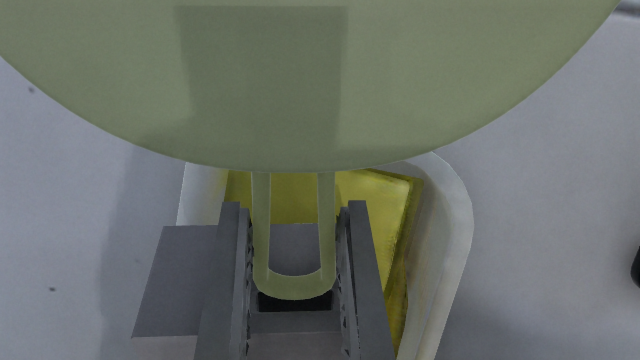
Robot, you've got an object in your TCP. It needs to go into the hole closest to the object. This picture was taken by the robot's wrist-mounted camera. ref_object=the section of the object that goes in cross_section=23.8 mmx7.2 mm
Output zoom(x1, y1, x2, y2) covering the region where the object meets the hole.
zoom(120, 50, 430, 360)
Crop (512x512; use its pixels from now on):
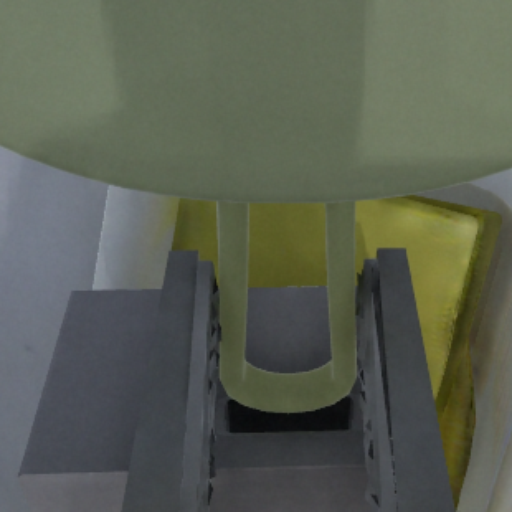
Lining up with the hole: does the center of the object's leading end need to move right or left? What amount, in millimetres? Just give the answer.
0 mm
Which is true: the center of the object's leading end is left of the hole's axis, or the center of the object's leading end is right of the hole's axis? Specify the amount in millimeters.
0 mm
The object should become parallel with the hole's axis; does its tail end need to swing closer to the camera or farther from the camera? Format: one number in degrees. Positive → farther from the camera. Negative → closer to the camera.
5.0
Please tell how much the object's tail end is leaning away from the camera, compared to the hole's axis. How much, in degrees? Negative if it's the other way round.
-5.0
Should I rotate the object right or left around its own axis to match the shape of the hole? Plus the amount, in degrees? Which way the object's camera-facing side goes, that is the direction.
Right, 1.2 degrees
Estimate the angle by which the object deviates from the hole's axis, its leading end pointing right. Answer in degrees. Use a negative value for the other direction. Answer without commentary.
0.7
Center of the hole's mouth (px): (289, 413)
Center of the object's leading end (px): (289, 399)
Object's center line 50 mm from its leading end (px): (285, 199)
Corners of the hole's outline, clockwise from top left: (224, 398), (353, 395), (356, 429), (222, 433)
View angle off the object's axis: 32.6 degrees
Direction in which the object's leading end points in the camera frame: [-0.03, 0.72, 0.69]
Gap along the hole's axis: 4 mm
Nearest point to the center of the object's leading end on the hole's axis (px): (289, 400)
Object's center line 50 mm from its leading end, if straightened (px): (289, 179)
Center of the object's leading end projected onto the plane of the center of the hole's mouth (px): (289, 412)
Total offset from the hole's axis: 0 mm
